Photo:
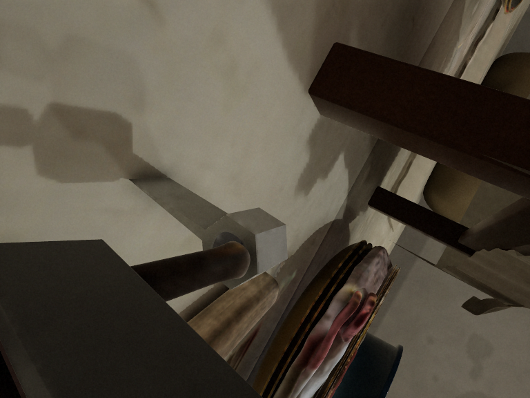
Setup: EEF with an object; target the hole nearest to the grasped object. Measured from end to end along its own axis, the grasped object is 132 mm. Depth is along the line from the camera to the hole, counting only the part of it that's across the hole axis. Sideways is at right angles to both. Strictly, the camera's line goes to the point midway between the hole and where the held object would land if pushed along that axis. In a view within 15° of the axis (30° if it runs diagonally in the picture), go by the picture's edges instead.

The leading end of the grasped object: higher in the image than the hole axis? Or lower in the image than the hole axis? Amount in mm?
3.0 mm lower
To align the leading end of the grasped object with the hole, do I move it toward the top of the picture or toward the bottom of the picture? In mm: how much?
3.0 mm up
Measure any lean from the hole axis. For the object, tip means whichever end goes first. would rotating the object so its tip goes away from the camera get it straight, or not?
no
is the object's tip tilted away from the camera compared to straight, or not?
yes
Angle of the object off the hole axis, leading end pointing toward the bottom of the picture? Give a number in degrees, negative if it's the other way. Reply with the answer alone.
4
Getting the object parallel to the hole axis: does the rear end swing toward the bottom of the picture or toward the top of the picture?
Down
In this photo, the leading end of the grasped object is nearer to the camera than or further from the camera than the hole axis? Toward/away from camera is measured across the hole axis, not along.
Nearer
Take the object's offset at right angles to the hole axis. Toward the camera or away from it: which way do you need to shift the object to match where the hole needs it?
Away
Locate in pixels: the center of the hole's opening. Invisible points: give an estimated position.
(228, 252)
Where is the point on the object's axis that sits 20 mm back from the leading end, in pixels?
(195, 271)
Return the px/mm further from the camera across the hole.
2.3
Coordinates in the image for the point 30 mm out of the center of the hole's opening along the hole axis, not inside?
(163, 276)
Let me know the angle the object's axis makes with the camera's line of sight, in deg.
35
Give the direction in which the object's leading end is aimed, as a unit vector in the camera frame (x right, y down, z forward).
[0.48, -0.01, 0.88]
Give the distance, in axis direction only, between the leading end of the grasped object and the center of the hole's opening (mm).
5.3
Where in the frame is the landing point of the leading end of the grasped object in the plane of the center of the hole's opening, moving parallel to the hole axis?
(245, 255)
